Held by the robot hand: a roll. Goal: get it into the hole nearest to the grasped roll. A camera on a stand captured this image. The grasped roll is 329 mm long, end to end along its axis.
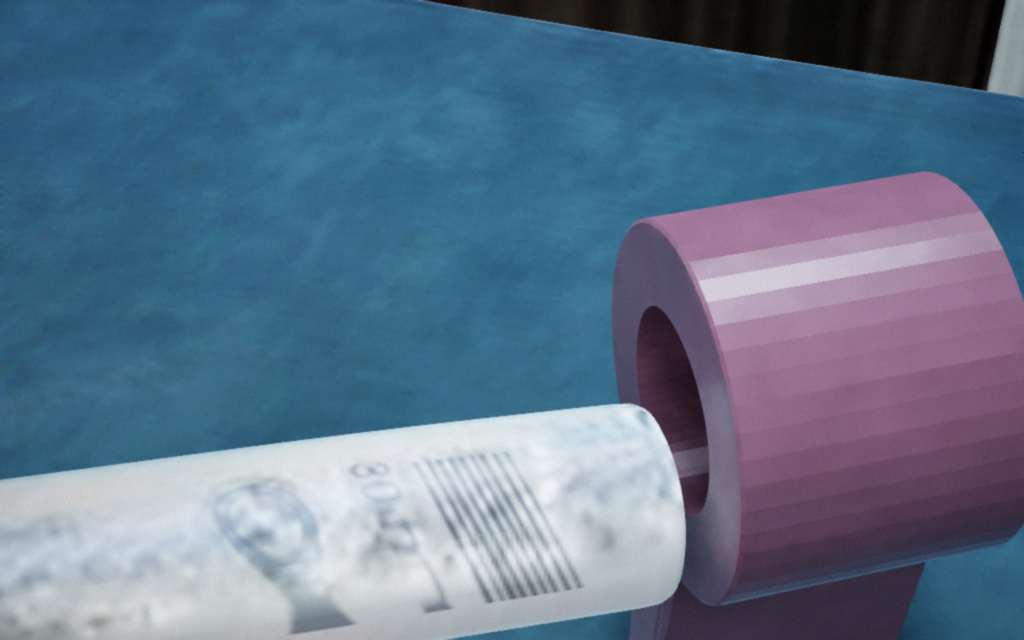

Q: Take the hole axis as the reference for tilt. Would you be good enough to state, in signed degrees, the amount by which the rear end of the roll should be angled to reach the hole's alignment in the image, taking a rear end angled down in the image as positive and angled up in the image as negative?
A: +3°

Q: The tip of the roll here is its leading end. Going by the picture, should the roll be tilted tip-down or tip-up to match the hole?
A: tip-up

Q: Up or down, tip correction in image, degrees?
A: Up 3°

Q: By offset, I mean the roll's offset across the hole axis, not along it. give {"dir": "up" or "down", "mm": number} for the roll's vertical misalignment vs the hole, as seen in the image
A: {"dir": "down", "mm": 14.7}

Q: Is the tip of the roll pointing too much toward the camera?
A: No

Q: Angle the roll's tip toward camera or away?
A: toward

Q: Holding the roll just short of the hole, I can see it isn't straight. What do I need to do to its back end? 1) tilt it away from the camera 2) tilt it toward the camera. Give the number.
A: 1
